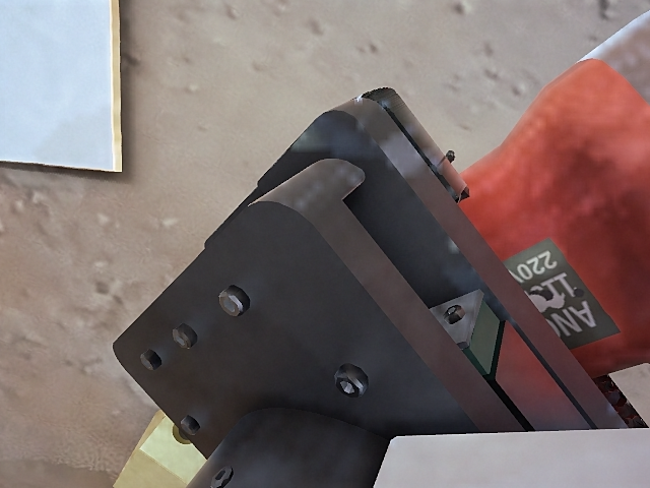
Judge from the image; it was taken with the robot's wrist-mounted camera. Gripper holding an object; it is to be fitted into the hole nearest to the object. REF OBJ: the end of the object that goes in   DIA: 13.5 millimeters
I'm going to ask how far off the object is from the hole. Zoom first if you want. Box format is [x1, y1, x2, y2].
[130, 378, 240, 488]
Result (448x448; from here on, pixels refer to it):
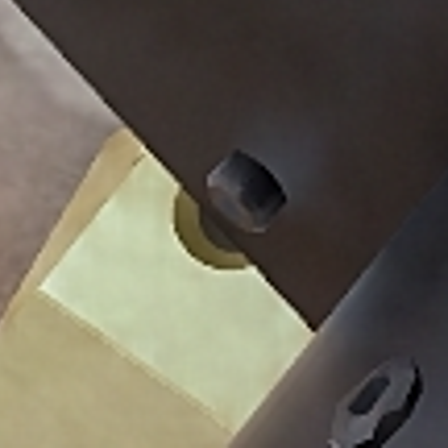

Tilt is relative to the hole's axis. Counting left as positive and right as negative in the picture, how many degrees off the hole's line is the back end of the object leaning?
-13°

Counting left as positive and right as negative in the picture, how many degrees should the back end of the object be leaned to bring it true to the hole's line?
13°

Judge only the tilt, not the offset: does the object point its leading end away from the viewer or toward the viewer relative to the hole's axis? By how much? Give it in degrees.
12° away

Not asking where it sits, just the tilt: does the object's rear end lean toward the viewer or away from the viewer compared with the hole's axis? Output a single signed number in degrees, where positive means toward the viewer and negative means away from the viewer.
12
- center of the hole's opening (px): [227, 215]
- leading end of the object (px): [236, 207]
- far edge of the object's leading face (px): [265, 173]
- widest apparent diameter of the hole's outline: 112 px
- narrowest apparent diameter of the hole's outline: 105 px
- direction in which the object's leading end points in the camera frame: [-0.67, 0.50, 0.55]
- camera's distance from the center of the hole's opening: 25.0 cm
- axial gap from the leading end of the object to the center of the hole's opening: 1.9 mm
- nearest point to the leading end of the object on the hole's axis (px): [233, 207]
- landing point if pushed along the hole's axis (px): [230, 215]
